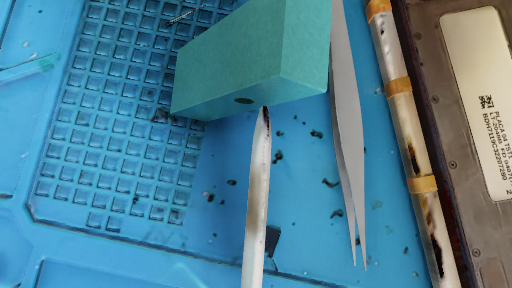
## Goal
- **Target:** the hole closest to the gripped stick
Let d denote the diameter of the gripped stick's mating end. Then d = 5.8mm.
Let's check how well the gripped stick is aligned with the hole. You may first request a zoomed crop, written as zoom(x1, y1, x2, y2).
zoom(200, 60, 310, 170)
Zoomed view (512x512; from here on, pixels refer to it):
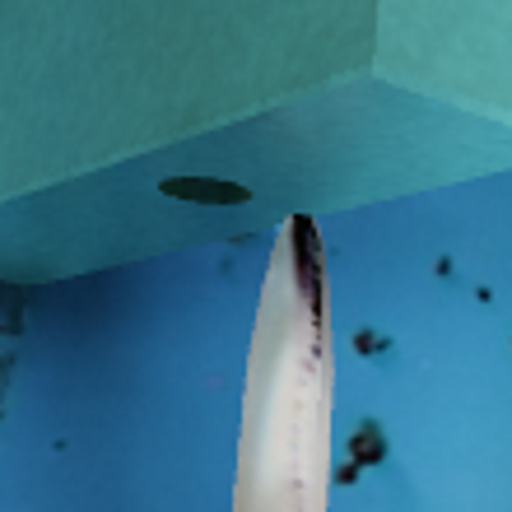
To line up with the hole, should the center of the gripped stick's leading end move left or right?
left
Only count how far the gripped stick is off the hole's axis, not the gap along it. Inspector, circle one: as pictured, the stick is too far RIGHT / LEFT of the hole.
Right
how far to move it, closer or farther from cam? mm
farther, 4 mm
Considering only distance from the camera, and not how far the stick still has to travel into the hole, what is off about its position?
It is too close to the camera
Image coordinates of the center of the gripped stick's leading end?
(301, 218)
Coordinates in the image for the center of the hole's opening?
(205, 191)
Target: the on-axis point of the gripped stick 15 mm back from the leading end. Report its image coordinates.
(284, 439)
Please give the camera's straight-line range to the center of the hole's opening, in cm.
11.0 cm
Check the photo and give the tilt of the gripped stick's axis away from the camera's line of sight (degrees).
75 degrees
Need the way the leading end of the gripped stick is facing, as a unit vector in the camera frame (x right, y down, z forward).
[0.08, -0.99, 0.14]
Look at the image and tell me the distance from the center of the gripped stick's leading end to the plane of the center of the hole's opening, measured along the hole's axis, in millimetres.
2 mm
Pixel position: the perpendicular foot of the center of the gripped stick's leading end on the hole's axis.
(202, 222)
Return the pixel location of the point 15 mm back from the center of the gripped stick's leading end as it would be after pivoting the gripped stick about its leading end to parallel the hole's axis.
(282, 439)
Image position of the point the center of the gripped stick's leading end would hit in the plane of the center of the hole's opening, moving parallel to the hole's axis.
(304, 186)
